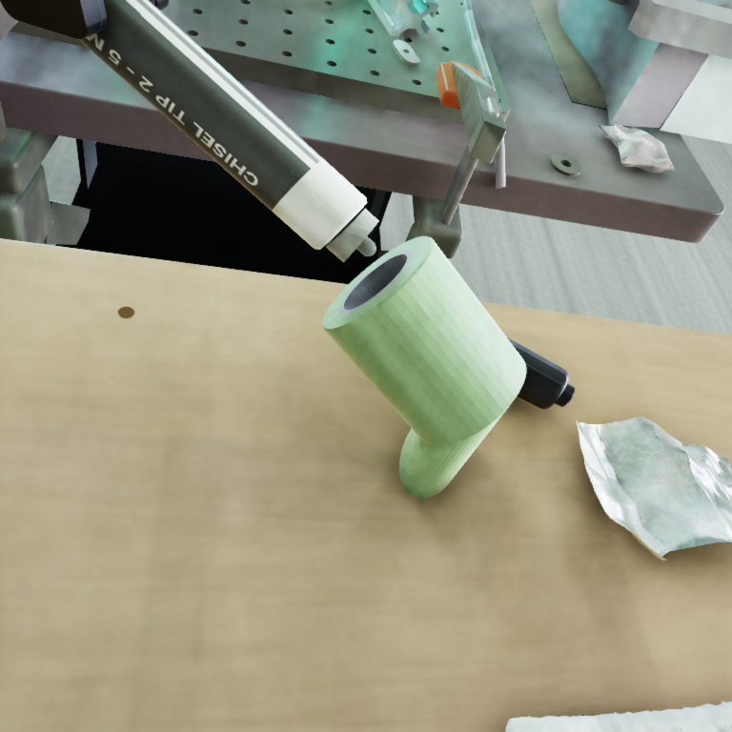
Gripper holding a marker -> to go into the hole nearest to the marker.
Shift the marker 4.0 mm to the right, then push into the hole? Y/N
No. That move goes the wrong way. Swing the marker's rear end 9 degrees to the right and 9 degrees nearer to the camera, pivoting on its leading end. Move the marker 4.0 mm to the left. Then push it straight in.
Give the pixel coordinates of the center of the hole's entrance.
(375, 281)
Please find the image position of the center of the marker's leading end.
(374, 254)
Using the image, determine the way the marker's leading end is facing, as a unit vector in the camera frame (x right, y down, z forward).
[0.74, 0.65, 0.17]
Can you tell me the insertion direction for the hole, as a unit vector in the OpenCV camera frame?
[0.62, 0.71, 0.34]
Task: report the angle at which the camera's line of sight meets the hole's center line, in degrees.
75
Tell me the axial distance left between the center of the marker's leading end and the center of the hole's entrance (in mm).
5.6
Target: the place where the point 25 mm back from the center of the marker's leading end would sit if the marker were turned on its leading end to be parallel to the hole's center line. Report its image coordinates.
(306, 169)
